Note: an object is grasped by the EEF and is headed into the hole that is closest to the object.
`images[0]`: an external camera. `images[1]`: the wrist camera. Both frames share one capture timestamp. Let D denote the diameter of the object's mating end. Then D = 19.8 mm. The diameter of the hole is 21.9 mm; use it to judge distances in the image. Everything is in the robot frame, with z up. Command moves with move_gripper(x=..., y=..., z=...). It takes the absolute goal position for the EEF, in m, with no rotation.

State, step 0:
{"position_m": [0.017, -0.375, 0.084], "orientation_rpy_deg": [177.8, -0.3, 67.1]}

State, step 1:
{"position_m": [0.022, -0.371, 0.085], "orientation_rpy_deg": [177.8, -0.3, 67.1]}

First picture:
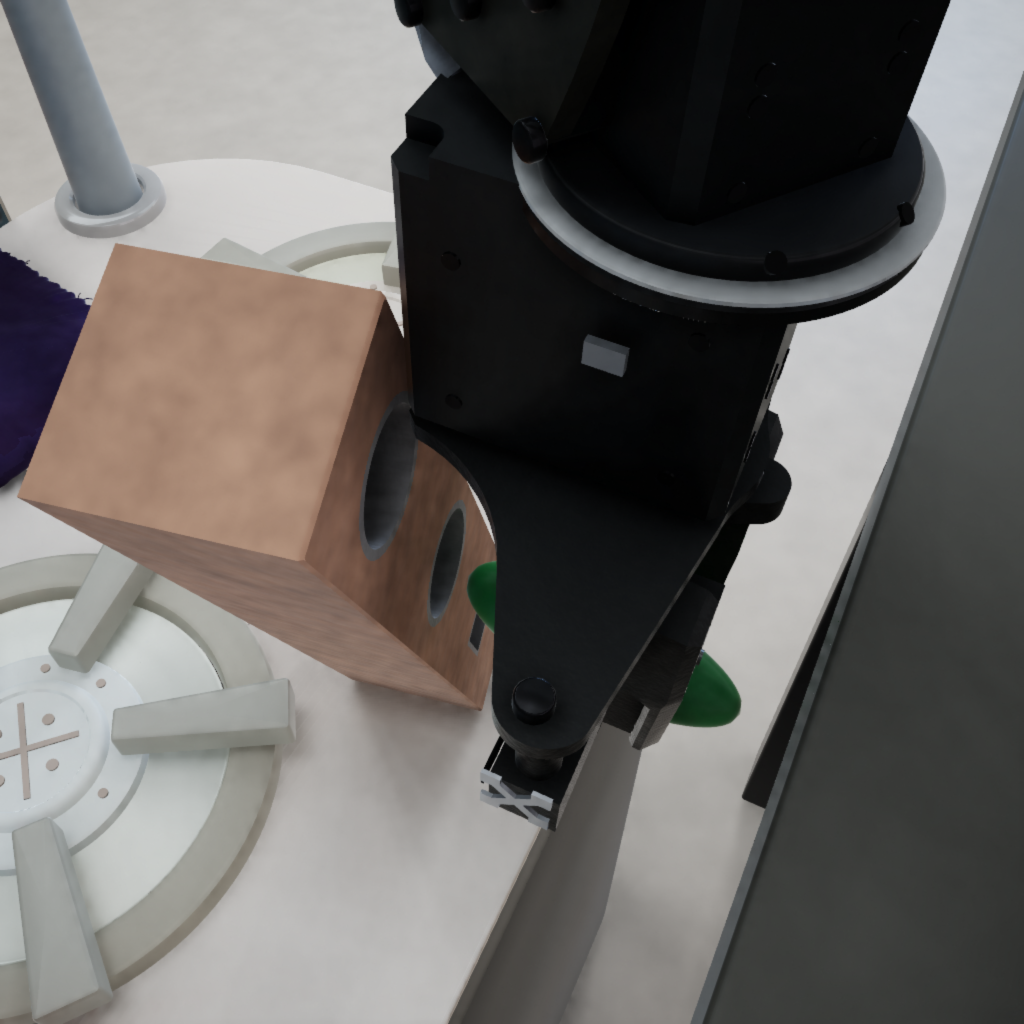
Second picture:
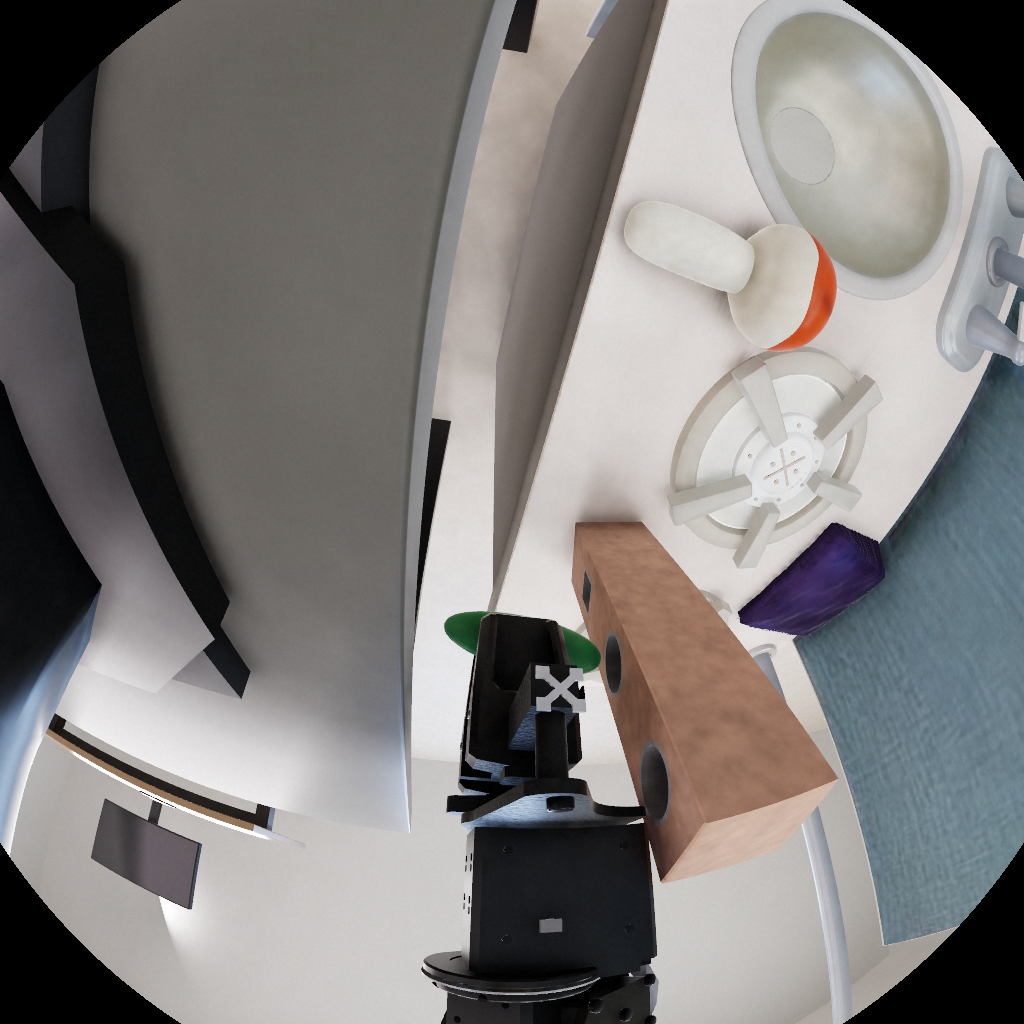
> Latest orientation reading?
[177.8, -0.3, 67.1]
